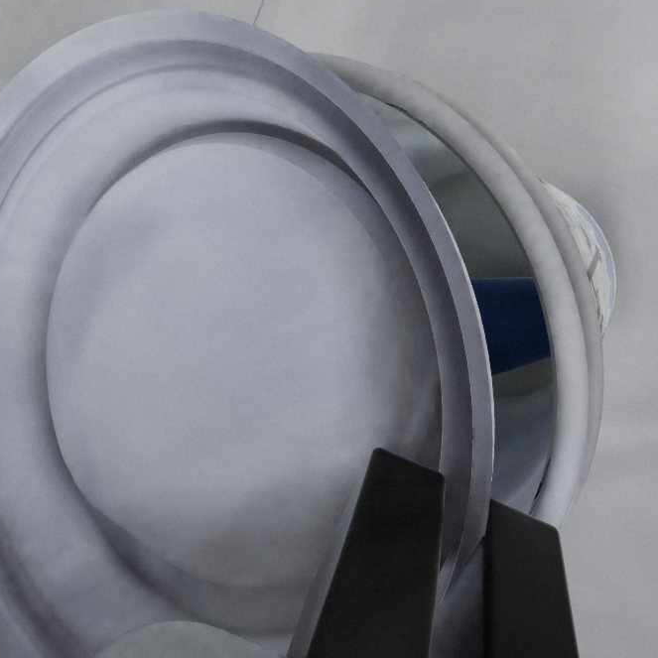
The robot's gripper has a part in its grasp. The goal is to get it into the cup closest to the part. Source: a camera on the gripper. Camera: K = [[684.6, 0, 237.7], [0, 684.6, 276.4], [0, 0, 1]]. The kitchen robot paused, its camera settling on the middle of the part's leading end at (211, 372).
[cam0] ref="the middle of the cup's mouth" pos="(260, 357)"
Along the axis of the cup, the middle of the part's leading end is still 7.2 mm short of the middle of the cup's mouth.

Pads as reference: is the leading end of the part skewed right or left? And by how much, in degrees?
21° right
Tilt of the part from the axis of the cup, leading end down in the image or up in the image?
down
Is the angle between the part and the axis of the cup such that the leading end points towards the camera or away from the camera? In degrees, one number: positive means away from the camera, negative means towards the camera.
+3
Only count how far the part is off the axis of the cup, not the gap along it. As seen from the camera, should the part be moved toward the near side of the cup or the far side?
near
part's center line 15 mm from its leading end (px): (139, 386)
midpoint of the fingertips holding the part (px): (423, 563)
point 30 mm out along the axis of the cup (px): (113, 405)
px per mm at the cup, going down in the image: 6.6
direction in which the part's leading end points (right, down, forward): [0.58, 0.00, 0.81]
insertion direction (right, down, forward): [0.60, -0.09, 0.79]
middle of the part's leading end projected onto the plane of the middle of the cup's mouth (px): (240, 363)
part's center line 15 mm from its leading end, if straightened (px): (138, 396)
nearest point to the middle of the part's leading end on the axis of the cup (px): (232, 367)
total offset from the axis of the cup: 4.1 mm
